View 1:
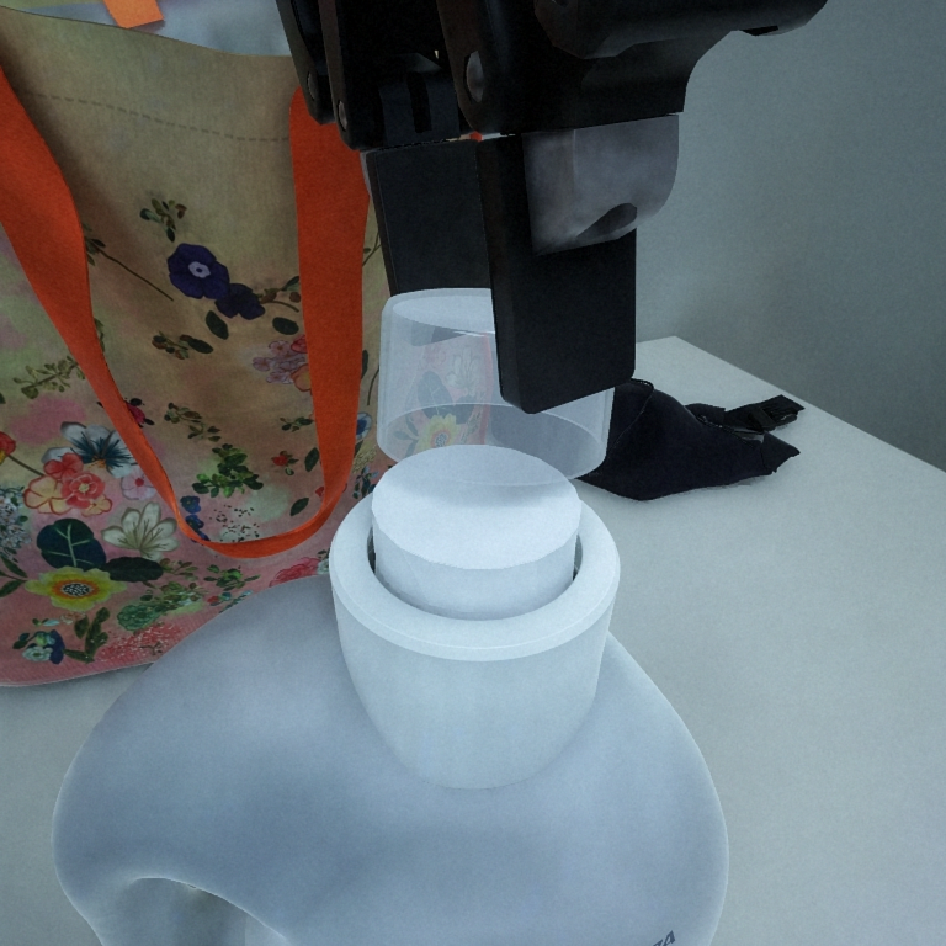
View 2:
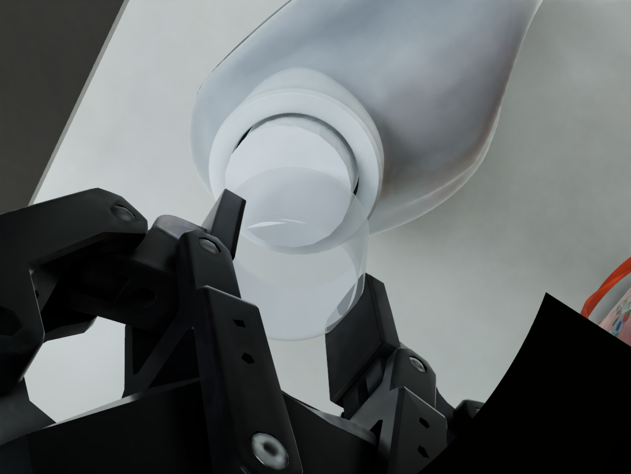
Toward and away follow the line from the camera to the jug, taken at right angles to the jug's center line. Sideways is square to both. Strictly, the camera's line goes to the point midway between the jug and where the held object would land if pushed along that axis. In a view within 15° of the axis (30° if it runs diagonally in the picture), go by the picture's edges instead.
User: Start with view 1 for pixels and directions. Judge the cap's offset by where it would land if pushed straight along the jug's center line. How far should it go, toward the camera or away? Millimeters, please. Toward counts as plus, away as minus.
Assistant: +12.1 mm
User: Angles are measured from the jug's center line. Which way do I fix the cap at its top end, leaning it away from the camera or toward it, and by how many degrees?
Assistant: Toward the camera, 11°
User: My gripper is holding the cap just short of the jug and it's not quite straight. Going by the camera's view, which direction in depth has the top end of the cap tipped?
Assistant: Away from the camera
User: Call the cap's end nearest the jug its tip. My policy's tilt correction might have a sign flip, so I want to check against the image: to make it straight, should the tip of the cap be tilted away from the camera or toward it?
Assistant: The tip should be tilted away from the camera.
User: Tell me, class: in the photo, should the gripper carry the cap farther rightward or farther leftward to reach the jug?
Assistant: It should carry it farther leftward.
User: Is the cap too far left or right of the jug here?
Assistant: right
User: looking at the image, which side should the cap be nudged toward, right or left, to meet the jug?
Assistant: left
